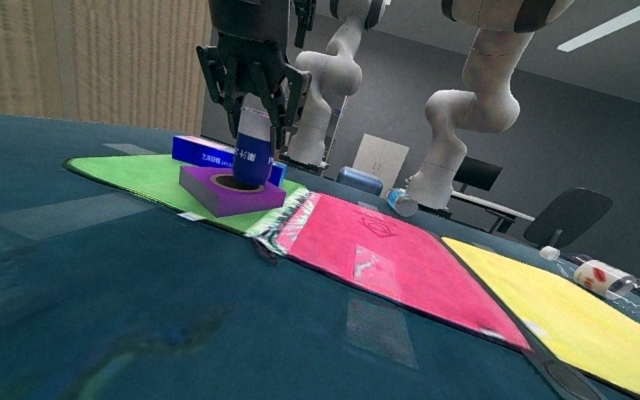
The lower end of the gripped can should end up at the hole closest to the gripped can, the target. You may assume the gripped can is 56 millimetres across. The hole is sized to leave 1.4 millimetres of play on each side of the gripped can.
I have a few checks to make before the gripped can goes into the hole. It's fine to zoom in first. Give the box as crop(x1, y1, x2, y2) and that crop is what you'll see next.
crop(190, 100, 300, 210)
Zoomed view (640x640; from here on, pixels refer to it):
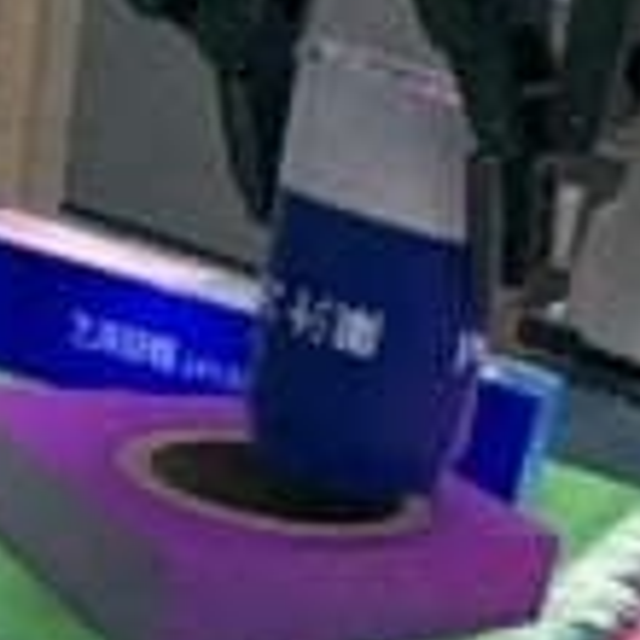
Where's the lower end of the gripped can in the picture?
[349, 463]
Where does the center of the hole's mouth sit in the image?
[282, 480]
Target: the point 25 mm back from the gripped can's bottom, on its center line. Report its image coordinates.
[367, 373]
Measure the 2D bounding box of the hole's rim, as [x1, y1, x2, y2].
[149, 439, 404, 525]
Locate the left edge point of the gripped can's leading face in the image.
[250, 443]
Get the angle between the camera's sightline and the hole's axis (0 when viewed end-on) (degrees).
72
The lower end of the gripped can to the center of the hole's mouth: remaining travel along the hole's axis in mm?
2.3 mm
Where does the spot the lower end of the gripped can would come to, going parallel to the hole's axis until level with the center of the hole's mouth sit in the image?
[347, 471]
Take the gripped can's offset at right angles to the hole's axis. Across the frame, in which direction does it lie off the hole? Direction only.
right
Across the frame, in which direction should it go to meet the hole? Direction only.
left
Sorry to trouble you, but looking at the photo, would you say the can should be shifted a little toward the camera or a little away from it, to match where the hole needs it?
toward
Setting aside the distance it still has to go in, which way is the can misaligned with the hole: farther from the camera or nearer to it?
Farther
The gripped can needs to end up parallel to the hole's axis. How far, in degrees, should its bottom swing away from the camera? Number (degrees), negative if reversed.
0
